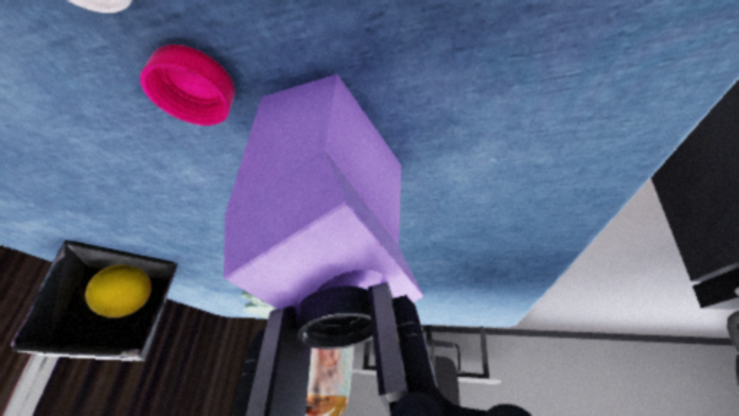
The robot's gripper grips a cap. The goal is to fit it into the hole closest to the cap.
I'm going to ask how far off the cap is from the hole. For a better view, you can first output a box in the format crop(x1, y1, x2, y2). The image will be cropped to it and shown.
crop(190, 196, 410, 416)
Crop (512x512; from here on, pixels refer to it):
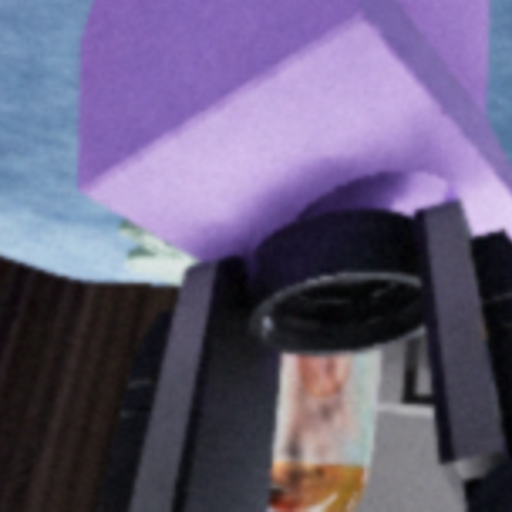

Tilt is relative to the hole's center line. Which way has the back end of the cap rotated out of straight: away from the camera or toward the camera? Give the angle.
Away from the camera, 5°

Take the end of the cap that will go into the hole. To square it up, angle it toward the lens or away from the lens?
Away from the lens

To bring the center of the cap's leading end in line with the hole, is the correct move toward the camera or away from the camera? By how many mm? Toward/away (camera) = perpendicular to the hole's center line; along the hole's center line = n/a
away, 2.8 mm

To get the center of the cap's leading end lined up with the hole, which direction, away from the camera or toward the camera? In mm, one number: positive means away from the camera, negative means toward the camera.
2.8

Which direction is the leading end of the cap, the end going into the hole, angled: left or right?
right

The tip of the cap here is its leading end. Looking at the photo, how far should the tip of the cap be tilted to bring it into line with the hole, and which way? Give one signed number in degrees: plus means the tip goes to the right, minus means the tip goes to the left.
-10°
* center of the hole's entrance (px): [374, 233]
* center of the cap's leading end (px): [344, 252]
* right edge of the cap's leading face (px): [437, 236]
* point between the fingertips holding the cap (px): [343, 306]
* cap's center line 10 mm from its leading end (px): [349, 315]
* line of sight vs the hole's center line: 57°
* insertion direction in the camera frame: [-0.30, -0.63, 0.72]
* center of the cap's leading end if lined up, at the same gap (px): [380, 250]
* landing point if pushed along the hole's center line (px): [339, 234]
